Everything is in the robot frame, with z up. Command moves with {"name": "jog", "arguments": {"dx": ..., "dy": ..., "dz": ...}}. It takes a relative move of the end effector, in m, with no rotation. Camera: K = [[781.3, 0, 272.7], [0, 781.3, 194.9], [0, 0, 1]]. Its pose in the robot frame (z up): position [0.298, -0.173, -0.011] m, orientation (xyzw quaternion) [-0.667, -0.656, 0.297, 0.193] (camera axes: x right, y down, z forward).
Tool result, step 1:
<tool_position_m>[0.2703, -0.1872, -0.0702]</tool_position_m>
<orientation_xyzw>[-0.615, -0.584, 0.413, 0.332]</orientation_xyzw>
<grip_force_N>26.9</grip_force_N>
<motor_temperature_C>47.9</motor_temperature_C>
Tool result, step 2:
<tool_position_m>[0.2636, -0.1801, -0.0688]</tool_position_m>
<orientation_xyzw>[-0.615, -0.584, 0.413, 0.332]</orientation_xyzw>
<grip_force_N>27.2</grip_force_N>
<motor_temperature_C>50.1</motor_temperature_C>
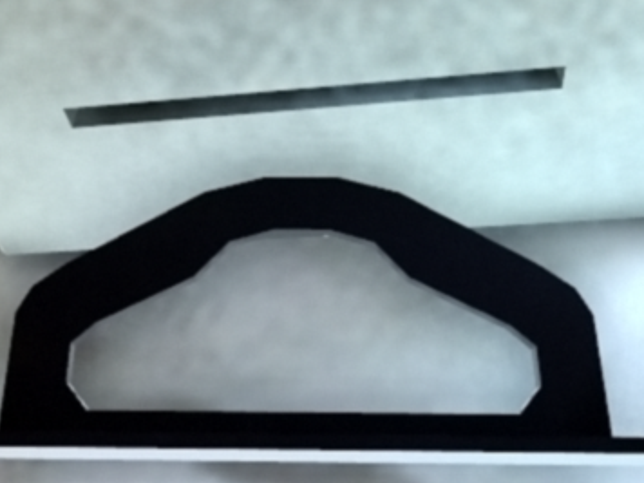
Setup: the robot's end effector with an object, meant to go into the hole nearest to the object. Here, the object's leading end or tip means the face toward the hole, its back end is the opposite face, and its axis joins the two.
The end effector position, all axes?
[0.2636, -0.1801, -0.0688]
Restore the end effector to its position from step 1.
{"name": "jog", "arguments": {"dx": 0.0067, "dy": -0.0071, "dz": -0.0014}}
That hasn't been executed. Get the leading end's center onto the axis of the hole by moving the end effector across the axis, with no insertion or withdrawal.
{"name": "jog", "arguments": {"dx": 0.0000, "dy": 0.0003, "dz": 0.0000}}
